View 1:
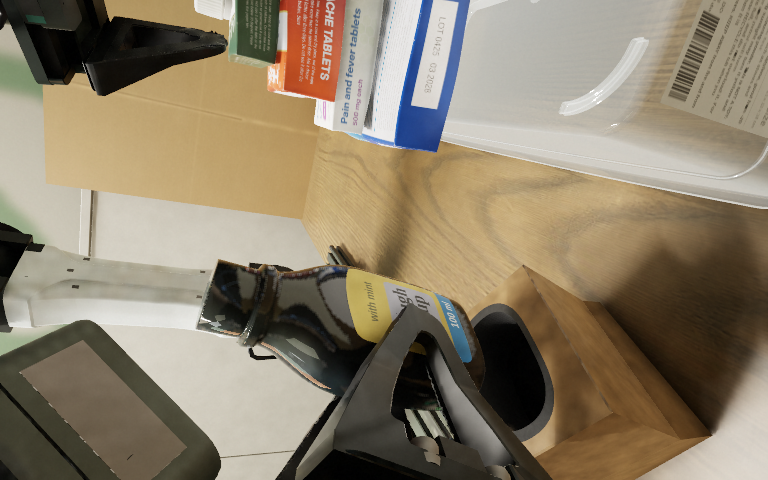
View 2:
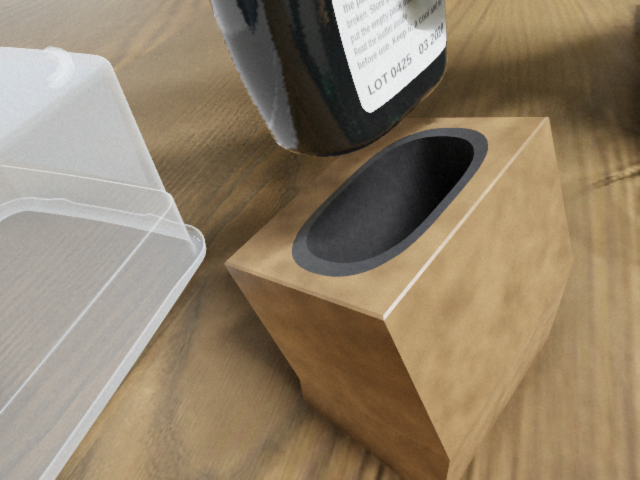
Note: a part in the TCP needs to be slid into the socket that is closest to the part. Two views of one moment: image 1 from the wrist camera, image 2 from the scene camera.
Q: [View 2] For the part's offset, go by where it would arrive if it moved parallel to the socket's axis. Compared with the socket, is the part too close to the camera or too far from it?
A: Too close
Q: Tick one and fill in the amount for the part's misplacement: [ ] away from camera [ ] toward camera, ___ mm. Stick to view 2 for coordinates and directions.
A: Toward camera, 2.7 mm
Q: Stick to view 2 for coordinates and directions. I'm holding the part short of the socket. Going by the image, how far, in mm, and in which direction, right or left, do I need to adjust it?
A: 1.5 mm, left
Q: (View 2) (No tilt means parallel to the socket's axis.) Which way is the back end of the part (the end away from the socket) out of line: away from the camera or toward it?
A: Toward it
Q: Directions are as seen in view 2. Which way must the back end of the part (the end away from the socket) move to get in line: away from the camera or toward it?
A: Away from the camera
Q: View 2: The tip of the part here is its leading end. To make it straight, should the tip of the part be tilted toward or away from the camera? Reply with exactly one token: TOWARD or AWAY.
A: TOWARD
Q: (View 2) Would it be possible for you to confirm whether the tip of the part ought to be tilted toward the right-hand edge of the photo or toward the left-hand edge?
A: It ought to be tilted toward the right-hand edge.
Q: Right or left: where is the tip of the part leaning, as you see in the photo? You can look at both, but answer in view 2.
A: left
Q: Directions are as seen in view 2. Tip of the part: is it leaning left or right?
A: Left.
